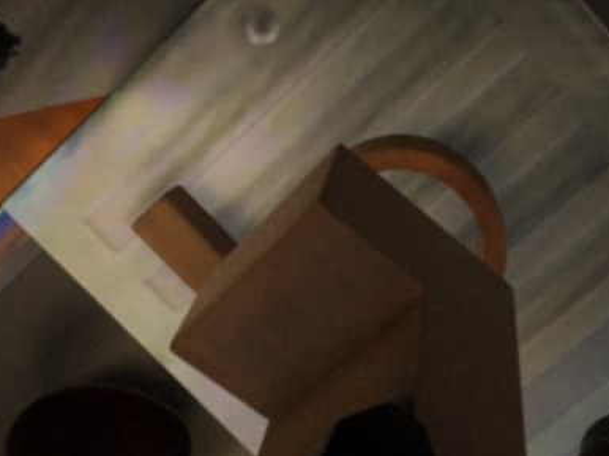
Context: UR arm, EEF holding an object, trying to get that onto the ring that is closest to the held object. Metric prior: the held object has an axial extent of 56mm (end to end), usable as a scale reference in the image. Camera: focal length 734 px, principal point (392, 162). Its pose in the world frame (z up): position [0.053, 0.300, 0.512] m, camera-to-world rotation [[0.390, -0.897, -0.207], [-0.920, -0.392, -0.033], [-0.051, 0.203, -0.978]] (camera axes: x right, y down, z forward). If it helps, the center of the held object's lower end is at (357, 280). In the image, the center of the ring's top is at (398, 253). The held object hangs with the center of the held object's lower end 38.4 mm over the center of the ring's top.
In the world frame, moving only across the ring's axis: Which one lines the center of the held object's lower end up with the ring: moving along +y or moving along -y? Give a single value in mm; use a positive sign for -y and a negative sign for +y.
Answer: 7.0
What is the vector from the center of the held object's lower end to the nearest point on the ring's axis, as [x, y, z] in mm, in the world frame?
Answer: [-7.0, -7.0, 0.0]
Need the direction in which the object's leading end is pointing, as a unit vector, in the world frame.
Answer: [0.26, 0.06, -0.96]
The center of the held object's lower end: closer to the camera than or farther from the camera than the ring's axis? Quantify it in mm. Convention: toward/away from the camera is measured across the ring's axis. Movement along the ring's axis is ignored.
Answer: 8.4 mm closer
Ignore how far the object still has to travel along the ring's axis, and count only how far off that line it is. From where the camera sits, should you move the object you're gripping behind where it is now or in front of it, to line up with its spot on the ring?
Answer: Behind
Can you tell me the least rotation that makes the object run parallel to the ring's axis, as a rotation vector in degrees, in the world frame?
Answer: [-3, 15, 0]
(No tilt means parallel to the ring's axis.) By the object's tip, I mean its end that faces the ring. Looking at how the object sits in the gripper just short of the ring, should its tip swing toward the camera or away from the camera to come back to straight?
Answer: Its tip should swing 15.3° away from the camera.
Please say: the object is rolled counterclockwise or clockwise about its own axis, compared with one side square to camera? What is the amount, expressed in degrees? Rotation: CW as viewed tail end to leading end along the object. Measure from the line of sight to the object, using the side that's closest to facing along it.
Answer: 29.7 deg clockwise
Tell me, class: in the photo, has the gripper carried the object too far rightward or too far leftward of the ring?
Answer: It has carried it too far leftward.
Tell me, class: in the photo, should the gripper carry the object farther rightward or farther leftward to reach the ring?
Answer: It should carry it farther rightward.
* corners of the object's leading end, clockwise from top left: (340, 139), (515, 286), (372, 398), (206, 275)
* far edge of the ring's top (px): (378, 352)
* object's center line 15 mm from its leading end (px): (339, 359)
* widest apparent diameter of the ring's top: 217 px
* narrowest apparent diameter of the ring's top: 205 px
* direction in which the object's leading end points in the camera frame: [0.10, -0.45, 0.89]
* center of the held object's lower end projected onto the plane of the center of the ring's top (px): (378, 204)
